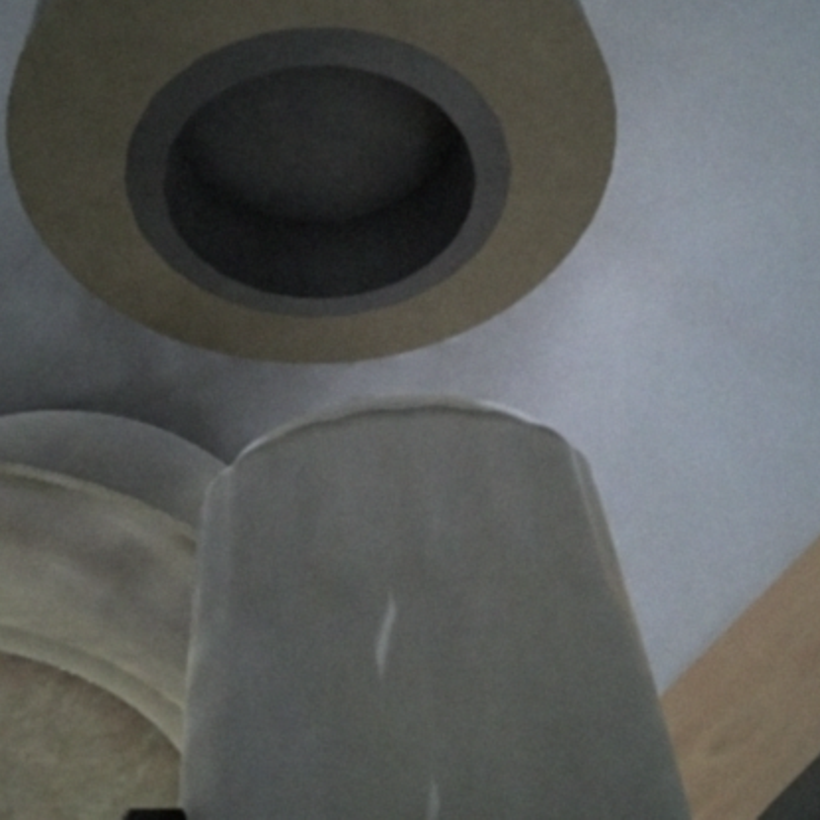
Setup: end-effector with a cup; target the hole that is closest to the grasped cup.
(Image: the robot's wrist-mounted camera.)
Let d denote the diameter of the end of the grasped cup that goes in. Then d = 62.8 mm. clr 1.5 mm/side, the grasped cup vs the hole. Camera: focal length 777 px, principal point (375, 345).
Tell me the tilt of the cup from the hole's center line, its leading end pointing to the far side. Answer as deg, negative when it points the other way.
0
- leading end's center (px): (395, 481)
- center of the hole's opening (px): (321, 200)
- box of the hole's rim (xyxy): [162, 65, 475, 299]
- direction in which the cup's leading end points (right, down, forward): [-0.08, -0.81, 0.58]
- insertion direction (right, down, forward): [-0.07, -0.81, 0.59]
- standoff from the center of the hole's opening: 67 mm
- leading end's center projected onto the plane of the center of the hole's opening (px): (367, 197)
